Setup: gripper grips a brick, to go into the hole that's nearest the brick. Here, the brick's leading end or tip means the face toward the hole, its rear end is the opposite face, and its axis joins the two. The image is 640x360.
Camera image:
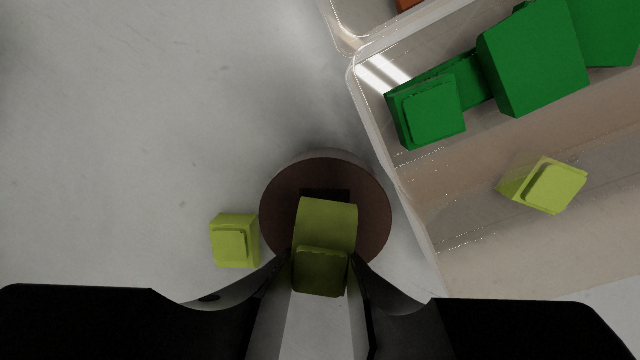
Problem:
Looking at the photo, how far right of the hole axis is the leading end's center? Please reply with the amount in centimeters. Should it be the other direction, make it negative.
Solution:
0.02
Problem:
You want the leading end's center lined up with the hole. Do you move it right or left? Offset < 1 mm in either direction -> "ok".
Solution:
ok
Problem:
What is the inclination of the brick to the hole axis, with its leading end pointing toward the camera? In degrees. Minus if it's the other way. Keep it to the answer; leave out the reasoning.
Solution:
-1
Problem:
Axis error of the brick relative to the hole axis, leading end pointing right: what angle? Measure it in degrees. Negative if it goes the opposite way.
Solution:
-1
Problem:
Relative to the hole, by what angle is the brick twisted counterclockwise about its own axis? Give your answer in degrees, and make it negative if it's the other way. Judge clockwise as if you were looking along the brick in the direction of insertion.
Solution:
-7
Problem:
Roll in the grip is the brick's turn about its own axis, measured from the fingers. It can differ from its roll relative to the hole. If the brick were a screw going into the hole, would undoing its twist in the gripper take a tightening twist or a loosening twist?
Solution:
It would take a loosening twist of 8 degrees.
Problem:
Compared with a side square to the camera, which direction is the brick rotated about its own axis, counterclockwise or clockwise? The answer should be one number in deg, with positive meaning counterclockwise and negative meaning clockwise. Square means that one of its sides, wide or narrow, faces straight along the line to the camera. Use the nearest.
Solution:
-4
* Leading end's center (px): (322, 236)
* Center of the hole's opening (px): (324, 222)
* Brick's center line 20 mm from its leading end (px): (321, 257)
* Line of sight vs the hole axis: 29 degrees
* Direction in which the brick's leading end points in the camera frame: [0.05, -0.31, 0.95]
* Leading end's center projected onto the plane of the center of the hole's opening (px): (324, 221)
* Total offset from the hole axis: 0.08 cm
